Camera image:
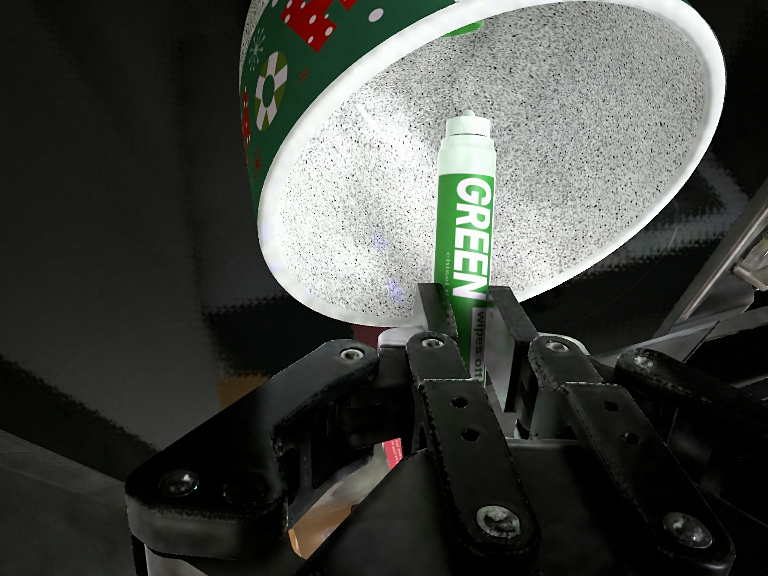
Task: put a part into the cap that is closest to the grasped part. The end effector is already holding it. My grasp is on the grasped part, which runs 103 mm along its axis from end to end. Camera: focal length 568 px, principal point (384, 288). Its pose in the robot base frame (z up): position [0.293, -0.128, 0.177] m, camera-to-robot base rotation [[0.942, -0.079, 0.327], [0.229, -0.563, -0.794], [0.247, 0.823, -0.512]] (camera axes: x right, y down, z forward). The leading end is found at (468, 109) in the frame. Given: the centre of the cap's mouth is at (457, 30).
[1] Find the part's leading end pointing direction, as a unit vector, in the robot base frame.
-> [0.11, 0.59, -0.80]

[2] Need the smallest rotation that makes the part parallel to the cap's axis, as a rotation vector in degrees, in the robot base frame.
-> [6, 11, 9]

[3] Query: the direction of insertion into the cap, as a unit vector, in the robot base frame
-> [-0.15, 0.67, -0.73]

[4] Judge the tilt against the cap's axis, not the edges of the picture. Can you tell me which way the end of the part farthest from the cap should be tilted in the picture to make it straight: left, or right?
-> Right

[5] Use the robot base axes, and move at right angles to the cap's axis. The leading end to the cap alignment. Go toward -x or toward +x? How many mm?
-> -x, 0.3 mm

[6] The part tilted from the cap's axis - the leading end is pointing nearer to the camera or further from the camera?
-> Further
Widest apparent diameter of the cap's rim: 49 px
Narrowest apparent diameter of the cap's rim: 10 px
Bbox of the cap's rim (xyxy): [433, 22, 481, 37]
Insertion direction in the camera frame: [-0.16, -0.96, -0.21]
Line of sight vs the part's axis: 74°
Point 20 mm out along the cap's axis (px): (466, 99)
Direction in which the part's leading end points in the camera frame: [0.04, -1.00, -0.03]
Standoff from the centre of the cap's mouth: 23.2 mm
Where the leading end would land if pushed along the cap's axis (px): (458, 29)
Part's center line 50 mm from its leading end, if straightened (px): (489, 268)
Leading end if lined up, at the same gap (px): (467, 110)
